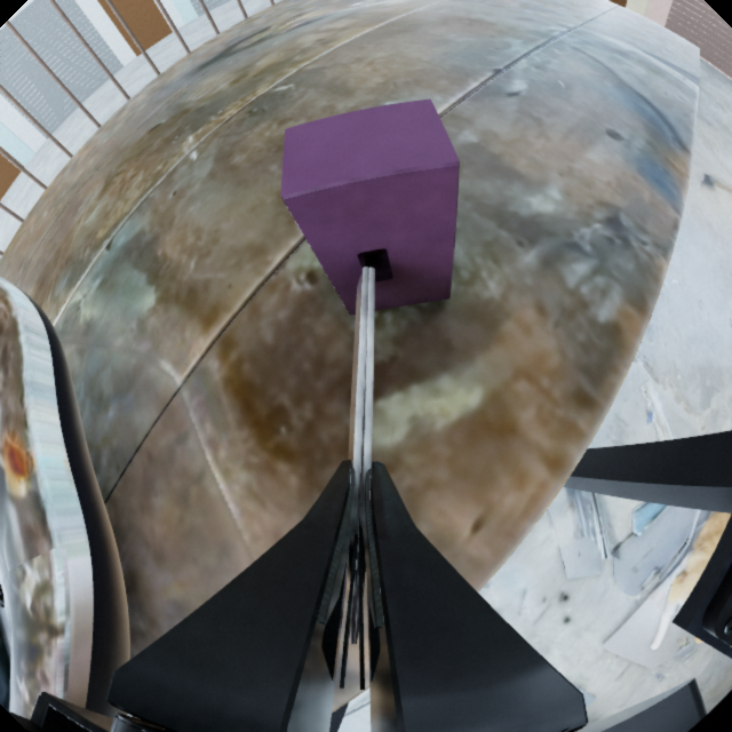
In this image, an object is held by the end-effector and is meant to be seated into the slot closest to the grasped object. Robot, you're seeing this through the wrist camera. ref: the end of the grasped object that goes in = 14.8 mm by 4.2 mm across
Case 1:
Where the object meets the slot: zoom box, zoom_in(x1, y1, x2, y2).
zoom_in(260, 200, 490, 430)
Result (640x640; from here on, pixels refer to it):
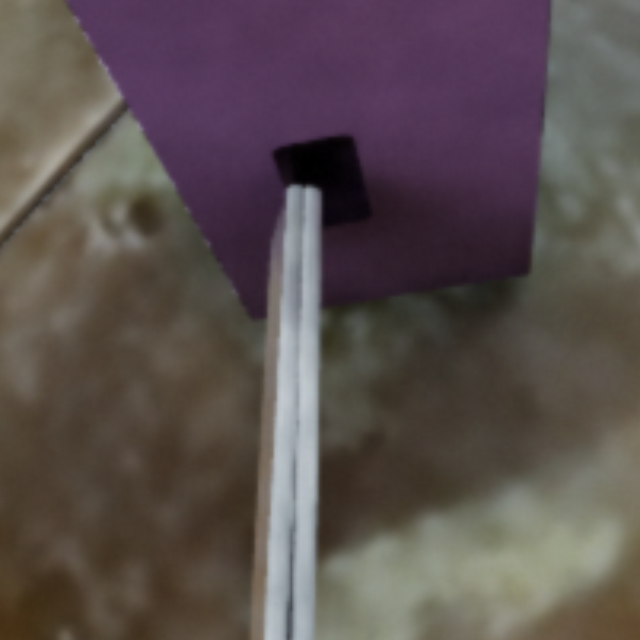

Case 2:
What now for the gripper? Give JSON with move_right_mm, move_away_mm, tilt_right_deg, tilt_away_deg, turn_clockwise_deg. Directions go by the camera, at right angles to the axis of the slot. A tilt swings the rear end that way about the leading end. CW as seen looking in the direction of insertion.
{"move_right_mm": 4.0, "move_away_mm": 0.2, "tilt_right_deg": 8, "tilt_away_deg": 0, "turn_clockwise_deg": -19}
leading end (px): (295, 215)
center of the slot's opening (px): (325, 185)
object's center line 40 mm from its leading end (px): (283, 550)
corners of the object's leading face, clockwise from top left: (287, 181), (323, 185), (302, 245), (270, 242)
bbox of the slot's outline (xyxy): [269, 132, 372, 231]
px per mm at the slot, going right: 8.3
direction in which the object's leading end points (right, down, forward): [0.03, -0.96, 0.26]
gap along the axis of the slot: 3.7 mm
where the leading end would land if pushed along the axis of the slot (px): (292, 189)
